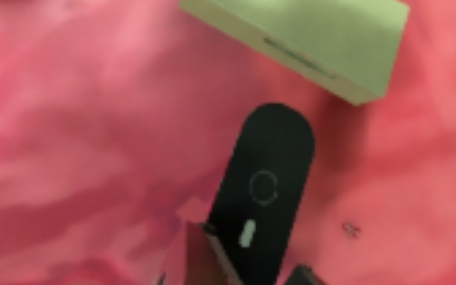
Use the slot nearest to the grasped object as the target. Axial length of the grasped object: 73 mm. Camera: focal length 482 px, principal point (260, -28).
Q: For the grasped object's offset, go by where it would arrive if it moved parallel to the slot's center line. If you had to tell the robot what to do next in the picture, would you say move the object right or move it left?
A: I'd say move it left.

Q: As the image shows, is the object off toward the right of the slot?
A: Yes

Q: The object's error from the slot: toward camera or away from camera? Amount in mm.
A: Away from camera, 5.1 mm.

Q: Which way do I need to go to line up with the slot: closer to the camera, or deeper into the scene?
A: Closer to the camera.

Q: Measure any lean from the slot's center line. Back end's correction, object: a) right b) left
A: b

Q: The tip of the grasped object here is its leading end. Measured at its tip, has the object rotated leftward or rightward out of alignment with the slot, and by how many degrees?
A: Leftward, 2°
